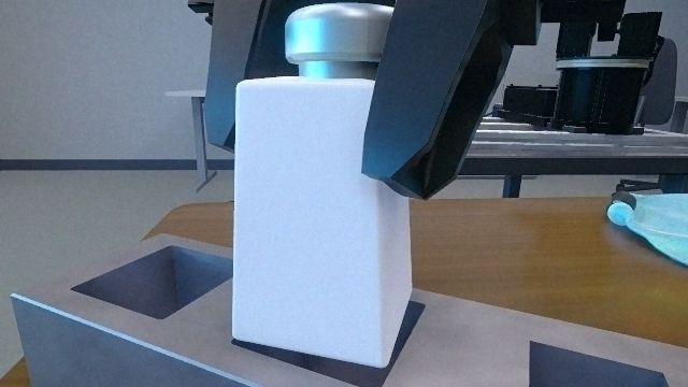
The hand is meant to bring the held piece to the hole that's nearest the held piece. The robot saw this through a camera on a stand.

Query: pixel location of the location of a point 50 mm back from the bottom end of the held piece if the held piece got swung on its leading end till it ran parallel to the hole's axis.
(333, 107)

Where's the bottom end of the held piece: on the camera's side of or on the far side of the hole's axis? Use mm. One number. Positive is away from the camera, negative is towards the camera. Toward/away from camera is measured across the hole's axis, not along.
1.9

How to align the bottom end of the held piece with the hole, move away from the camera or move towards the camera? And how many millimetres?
Towards, 1.9 mm

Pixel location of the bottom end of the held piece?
(331, 313)

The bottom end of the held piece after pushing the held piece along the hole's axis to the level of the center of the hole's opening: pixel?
(331, 317)

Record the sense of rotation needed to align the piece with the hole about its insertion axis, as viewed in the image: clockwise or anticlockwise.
clockwise

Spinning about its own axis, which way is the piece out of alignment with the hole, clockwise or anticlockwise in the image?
It's out anticlockwise.

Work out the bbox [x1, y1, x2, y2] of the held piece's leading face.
[230, 274, 412, 372]

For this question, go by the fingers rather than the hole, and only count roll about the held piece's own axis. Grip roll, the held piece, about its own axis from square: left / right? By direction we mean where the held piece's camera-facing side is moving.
Right

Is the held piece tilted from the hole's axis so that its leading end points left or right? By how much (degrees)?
0°

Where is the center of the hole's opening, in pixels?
(336, 322)

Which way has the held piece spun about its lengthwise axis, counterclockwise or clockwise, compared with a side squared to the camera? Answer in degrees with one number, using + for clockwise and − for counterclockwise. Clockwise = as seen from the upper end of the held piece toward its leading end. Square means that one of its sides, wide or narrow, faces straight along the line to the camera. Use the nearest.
17

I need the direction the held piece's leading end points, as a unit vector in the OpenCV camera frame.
[-0.01, 0.97, 0.25]

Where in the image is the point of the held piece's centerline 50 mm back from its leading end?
(333, 107)

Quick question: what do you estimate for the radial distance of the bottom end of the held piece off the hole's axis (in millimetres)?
2.2 mm

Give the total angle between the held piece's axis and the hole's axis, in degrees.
1°
